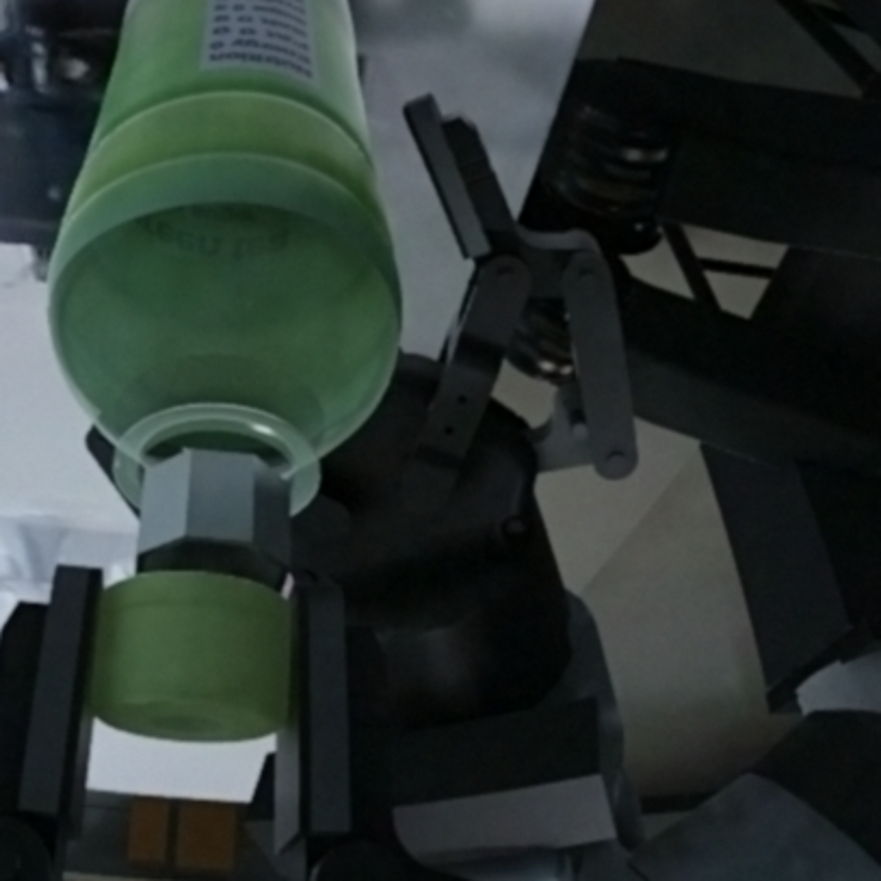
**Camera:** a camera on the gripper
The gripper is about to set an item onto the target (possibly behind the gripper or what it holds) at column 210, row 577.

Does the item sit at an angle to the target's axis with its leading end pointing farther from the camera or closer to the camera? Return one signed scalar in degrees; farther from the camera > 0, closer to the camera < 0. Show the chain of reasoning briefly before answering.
If it were straight, the item would be seen about 63° from end-on
It's seen about 70° from end-on
Its tail end leans 70 - 63 = 7° farther from the camera, so its leading end points closer to the camera
=> -7
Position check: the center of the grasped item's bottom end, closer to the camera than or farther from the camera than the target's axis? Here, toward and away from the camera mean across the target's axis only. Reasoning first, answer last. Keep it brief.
Leading end at [195, 609], target at [210, 577]
Gap along the axis ≈ 2.4 mm
Pushed straight on, it lands at [196, 595]
Its miss has a component of 18.8 px farther from the camera
Scale that way ≈ 3.13 px/mm
Offset = 18.8 / 3.13 = 6.0 mm
=> Farther
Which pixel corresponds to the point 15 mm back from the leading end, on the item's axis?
[188, 704]
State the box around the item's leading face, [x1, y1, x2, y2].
[99, 571, 292, 639]
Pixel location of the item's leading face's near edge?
[197, 571]
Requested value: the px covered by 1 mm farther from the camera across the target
3.3
